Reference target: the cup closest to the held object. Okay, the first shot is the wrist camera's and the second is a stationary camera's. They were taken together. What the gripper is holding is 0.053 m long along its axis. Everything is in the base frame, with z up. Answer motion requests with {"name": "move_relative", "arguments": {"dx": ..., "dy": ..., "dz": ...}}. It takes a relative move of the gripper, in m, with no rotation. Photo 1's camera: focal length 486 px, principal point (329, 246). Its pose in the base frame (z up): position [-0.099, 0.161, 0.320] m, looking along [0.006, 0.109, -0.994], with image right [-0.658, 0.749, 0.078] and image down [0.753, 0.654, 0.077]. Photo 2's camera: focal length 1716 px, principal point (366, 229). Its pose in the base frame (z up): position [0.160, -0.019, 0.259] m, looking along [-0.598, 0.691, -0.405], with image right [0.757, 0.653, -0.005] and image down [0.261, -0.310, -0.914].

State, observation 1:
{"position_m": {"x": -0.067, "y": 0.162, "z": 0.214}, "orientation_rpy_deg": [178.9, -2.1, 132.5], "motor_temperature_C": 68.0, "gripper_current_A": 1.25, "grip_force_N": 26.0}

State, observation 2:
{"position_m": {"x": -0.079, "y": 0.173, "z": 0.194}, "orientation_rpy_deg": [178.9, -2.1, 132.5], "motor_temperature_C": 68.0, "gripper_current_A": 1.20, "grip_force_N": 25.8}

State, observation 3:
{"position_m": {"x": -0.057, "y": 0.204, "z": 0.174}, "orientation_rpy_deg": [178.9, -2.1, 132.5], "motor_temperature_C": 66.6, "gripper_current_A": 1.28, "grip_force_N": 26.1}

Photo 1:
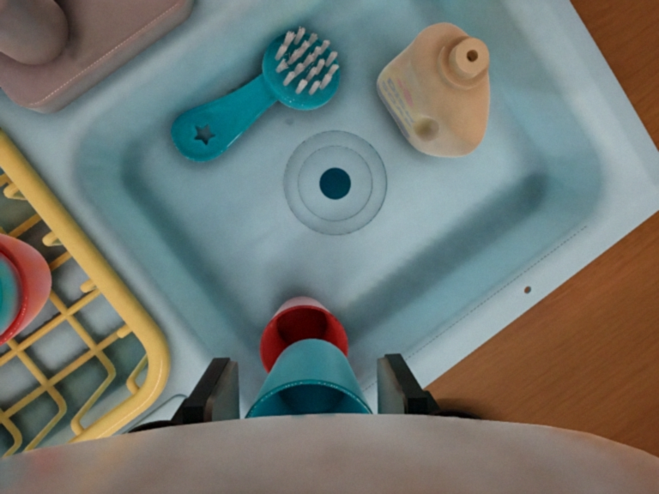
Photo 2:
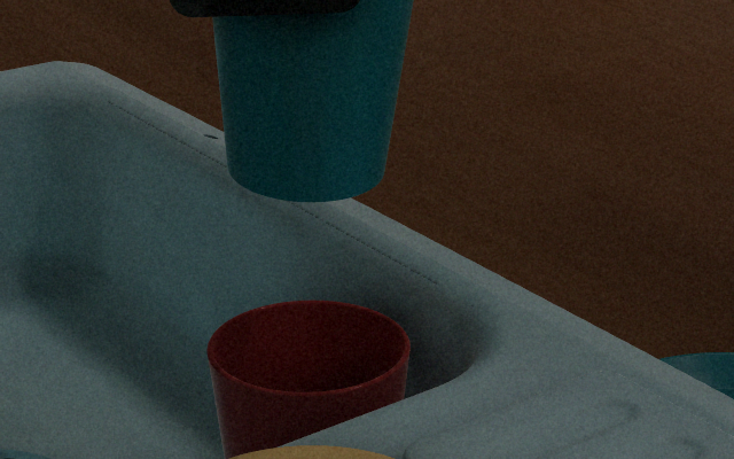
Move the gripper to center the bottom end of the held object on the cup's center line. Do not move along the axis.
{"name": "move_relative", "arguments": {"dx": 0.001, "dy": -0.002, "dz": 0.000}}
